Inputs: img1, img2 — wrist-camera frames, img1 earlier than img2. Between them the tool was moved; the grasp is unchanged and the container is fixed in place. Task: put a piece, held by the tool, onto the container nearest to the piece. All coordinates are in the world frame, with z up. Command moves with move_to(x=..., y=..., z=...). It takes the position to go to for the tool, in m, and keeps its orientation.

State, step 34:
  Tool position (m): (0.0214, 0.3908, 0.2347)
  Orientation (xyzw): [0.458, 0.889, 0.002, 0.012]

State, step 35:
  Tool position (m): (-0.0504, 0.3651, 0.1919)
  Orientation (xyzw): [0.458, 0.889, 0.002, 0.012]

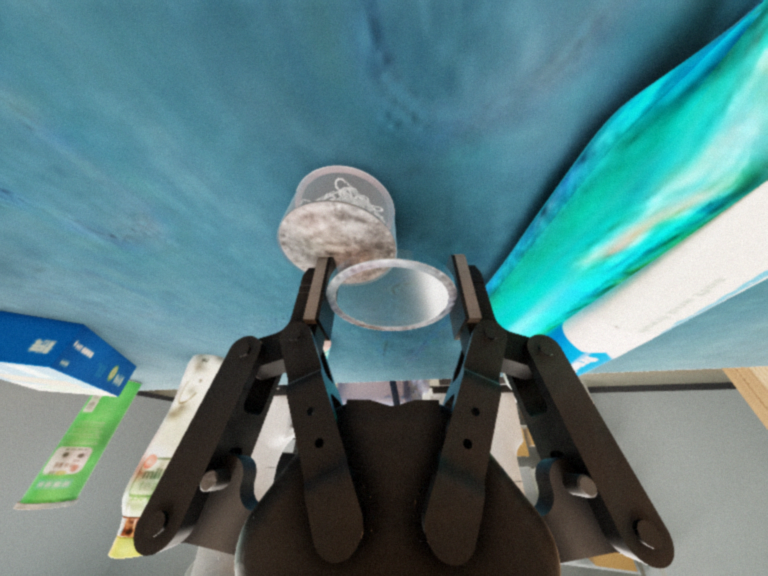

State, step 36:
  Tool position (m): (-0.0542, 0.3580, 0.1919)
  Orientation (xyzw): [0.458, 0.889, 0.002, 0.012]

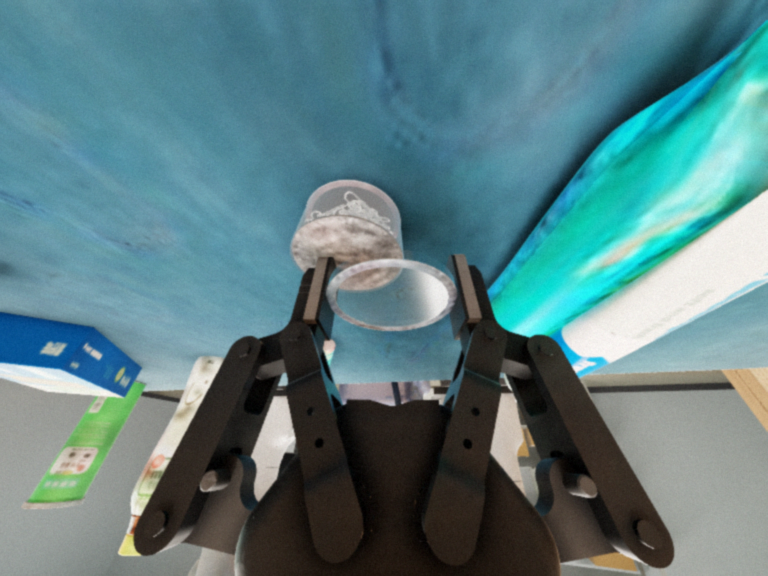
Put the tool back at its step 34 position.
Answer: move_to(x=0.0214, y=0.3908, z=0.2347)

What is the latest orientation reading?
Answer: [0.458, 0.889, 0.002, 0.012]
